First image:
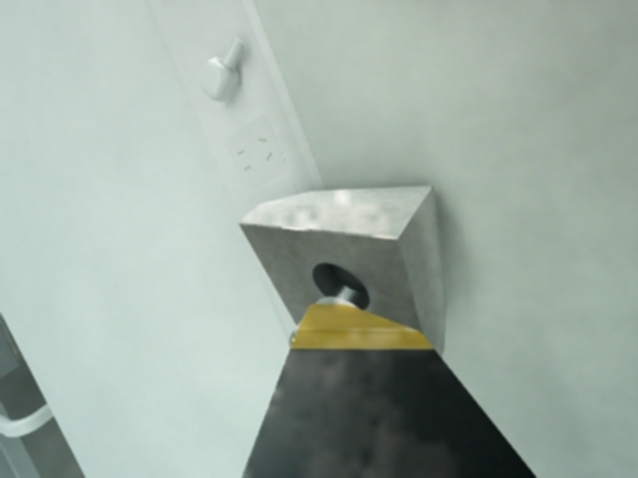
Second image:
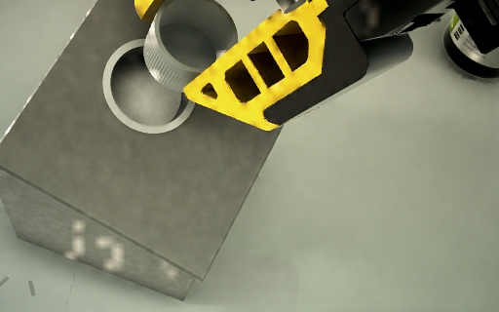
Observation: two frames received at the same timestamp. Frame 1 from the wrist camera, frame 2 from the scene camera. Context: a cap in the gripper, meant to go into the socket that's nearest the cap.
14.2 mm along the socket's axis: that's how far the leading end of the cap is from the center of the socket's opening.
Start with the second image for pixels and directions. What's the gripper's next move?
Tilt the cap's rear end 3.3 deg to the right and 7.8 deg toward the bottom of the picture, pivoting on its leading end. Move the cap 7 mm to the left and 8 mm toward the bottom of the picture. Then guide it straight in.

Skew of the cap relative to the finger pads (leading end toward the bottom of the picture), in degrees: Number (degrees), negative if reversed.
0.1
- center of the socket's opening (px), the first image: (339, 288)
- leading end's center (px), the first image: (344, 321)
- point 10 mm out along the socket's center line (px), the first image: (328, 304)
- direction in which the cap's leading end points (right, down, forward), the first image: [0.50, -0.51, 0.69]
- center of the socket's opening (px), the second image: (151, 85)
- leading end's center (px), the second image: (181, 56)
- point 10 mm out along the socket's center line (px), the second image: (158, 79)
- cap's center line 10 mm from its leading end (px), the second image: (189, 45)
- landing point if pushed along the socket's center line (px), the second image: (170, 66)
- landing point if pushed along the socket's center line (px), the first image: (360, 296)
